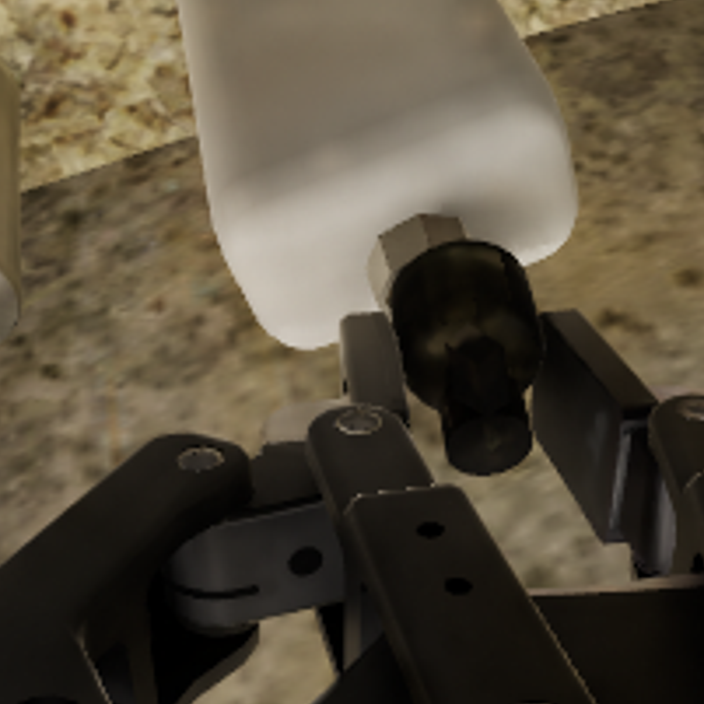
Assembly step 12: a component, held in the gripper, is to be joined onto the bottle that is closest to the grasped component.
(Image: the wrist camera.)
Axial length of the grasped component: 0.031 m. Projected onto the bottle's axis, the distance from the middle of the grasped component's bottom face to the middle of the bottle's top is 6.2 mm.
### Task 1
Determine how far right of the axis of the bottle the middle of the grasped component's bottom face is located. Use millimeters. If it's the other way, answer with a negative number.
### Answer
3.9

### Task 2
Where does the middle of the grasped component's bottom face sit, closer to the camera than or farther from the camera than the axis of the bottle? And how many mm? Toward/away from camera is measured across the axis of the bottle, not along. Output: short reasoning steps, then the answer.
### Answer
Leading end at (459, 297), bottle at (432, 291)
Gap along the axis ≈ 6.2 mm
Pushed straight on, it lands at (449, 269)
Its miss has a component of 14.8 px closer to the camera
Scale that way ≈ 3.79 px/mm
Offset = 14.8 / 3.79 = 3.9 mm
Final answer: 3.9 mm closer

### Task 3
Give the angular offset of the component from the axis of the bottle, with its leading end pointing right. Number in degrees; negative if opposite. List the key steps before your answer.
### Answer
Leading end at (459, 297)
30 mm back along its center line: (489, 445)
If it were straight, that would be at (513, 449)
The difference has a component of 22.0 px left
At about 6.89 px/mm, that's 22.0 / 6.89 = 3.2 mm
Its rear end leans asin(3.2 / 30) = 6° that way, so its leading end points right
Final answer: 6

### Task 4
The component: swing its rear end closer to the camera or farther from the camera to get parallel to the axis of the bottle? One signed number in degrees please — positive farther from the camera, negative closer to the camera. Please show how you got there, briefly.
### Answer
If it were straight, the component would be seen about 52° from end-on
It's seen about 47° from end-on
Its rear end leans 52 - 47 = 5° closer to the camera, so its leading end points farther from the camera
Final answer: 5

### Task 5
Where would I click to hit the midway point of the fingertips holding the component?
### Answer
(461, 367)

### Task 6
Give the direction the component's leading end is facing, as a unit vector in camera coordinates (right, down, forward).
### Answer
[-0.05, -0.69, 0.72]

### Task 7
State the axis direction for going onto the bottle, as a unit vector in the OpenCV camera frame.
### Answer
[-0.18, -0.72, 0.67]

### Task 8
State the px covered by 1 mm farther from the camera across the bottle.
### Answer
3.7

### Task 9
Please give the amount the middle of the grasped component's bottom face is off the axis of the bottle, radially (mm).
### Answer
5.5
